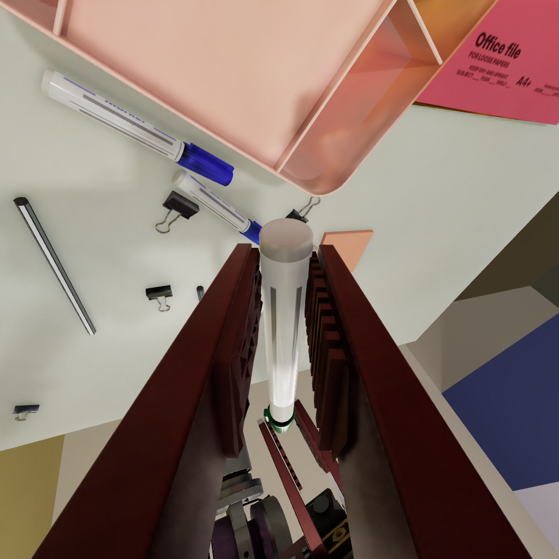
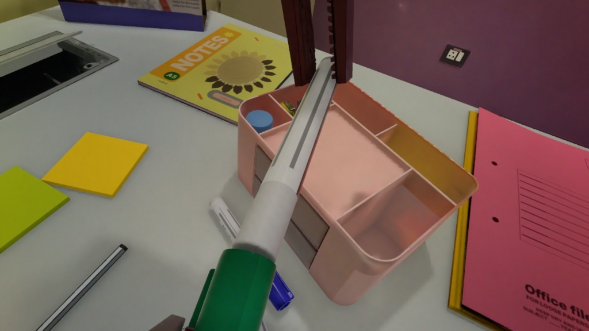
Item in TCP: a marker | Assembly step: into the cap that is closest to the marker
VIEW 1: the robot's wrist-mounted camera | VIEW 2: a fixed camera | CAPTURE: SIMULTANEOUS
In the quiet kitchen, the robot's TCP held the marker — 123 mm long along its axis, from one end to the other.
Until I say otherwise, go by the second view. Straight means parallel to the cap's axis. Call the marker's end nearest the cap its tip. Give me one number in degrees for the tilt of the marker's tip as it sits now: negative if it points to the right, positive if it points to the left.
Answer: +5.0°
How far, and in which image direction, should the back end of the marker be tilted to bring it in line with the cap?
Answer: 5.0° to the left
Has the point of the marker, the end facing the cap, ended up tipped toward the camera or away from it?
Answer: Toward the camera
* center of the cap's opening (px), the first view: (280, 411)
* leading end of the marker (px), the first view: (281, 410)
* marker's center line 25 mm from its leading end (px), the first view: (282, 392)
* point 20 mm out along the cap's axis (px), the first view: (280, 404)
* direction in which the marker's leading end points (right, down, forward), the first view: [0.00, 0.70, 0.72]
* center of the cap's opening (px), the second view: (249, 260)
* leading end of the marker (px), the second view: (252, 256)
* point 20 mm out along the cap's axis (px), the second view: (268, 200)
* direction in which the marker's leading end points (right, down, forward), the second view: [-0.27, 0.67, -0.69]
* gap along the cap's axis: 2 mm
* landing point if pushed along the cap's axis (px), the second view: (251, 261)
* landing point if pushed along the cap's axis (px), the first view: (281, 410)
